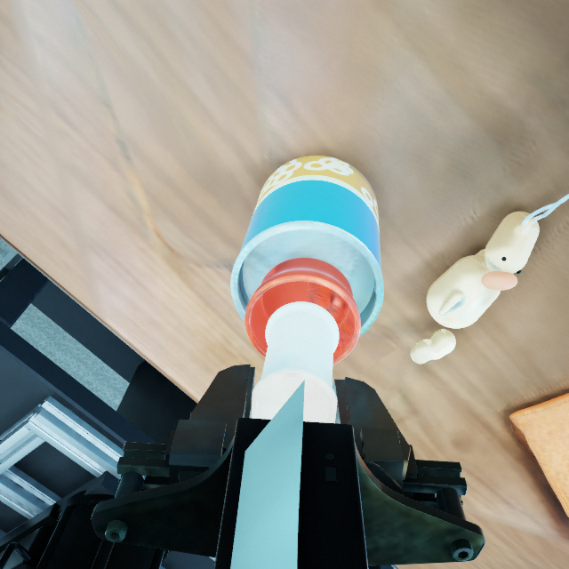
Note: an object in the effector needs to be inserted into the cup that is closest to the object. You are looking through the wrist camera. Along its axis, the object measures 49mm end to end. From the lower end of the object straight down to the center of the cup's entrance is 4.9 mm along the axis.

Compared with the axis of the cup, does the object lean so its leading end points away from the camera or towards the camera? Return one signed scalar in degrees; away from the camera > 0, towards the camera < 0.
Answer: +7
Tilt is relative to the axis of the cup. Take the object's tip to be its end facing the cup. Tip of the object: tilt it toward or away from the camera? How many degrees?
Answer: Toward, 7°
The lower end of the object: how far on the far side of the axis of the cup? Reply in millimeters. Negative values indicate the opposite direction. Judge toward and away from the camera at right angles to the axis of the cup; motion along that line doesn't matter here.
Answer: -0.2
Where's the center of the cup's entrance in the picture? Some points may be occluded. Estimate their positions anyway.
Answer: (302, 326)
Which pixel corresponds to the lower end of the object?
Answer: (302, 333)
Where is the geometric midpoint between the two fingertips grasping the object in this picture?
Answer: (293, 388)
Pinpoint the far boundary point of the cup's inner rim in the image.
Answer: (296, 367)
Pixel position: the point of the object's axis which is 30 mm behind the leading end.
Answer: (297, 376)
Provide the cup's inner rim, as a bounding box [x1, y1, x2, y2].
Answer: [249, 281, 355, 367]
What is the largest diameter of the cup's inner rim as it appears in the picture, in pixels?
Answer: 106 px
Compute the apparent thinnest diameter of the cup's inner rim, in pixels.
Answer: 85 px
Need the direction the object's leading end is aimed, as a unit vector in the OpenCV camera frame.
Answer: [0.08, -0.43, 0.90]
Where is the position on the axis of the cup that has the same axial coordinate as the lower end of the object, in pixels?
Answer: (301, 333)
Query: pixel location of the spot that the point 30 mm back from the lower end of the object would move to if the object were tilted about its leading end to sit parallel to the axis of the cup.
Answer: (295, 383)
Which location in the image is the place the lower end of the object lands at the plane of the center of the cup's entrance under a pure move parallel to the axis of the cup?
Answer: (303, 326)
